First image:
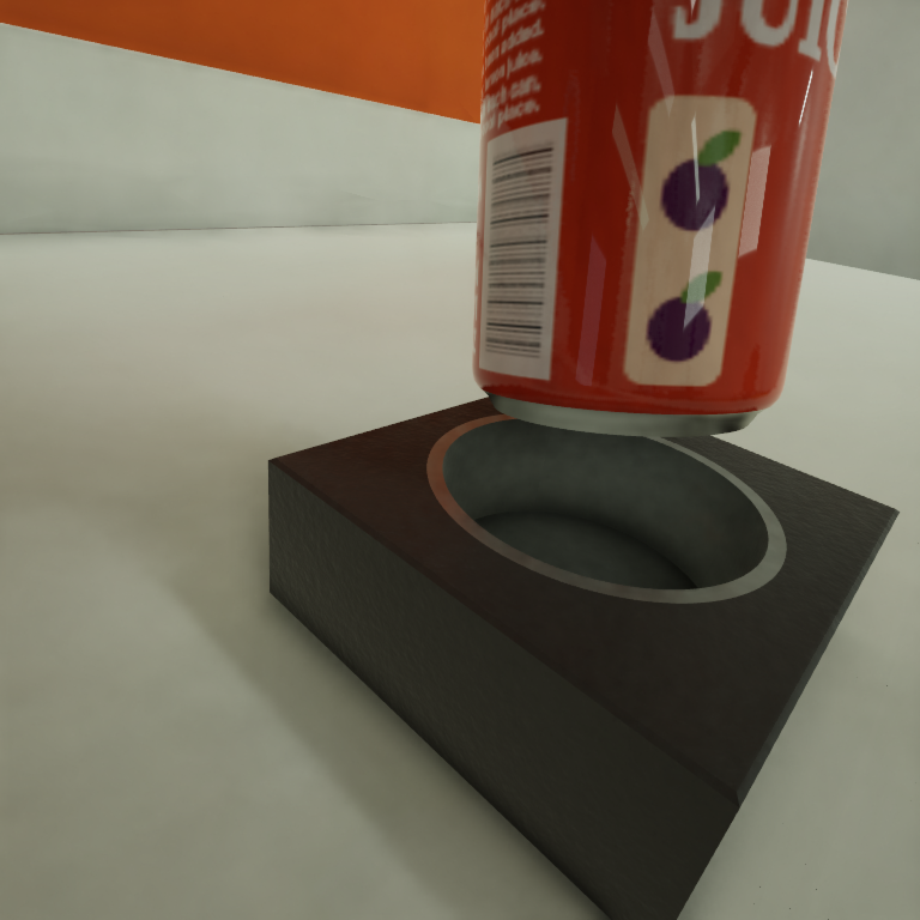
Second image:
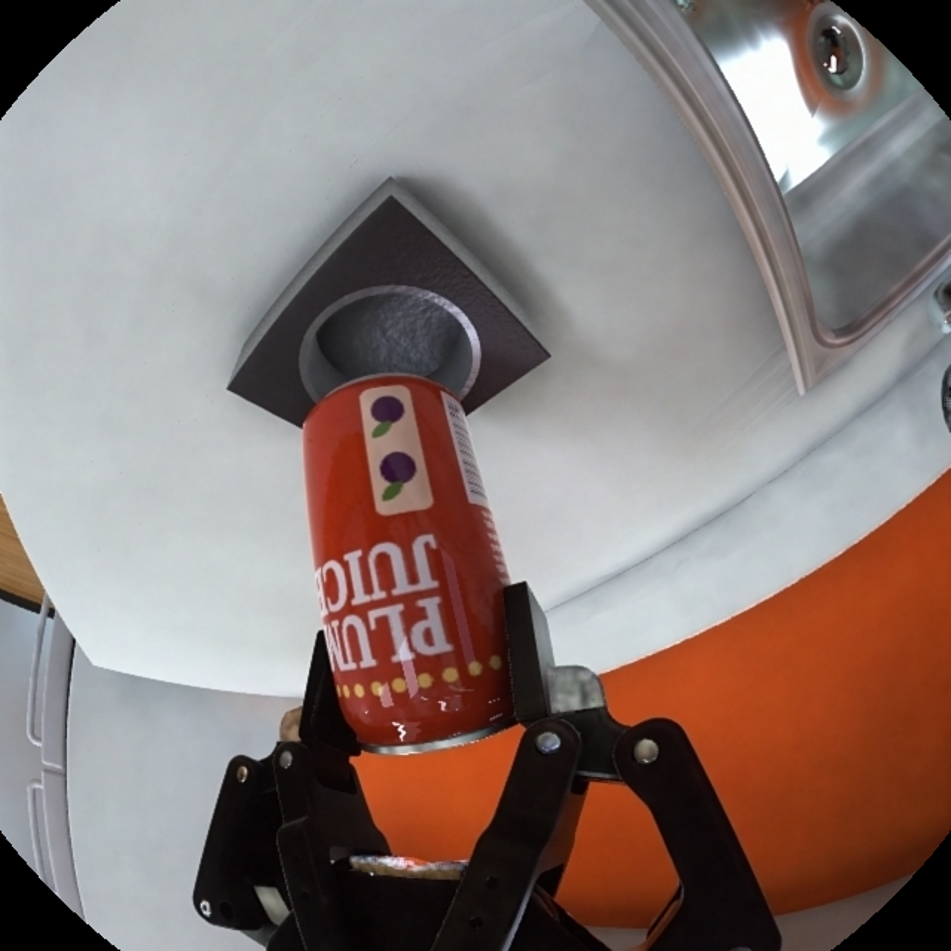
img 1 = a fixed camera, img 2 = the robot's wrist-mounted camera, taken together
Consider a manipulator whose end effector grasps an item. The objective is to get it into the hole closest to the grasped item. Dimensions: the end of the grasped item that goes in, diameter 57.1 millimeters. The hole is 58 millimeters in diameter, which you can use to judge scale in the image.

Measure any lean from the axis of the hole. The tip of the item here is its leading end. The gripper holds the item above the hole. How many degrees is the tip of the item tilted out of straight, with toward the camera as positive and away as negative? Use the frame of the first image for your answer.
+10.5°
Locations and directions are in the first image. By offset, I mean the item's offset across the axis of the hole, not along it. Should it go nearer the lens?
Yes
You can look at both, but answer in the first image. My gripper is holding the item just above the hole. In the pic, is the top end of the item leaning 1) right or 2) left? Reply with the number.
2
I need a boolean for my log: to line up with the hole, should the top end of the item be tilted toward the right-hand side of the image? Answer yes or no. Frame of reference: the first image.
yes
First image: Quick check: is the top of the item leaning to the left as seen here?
Yes.
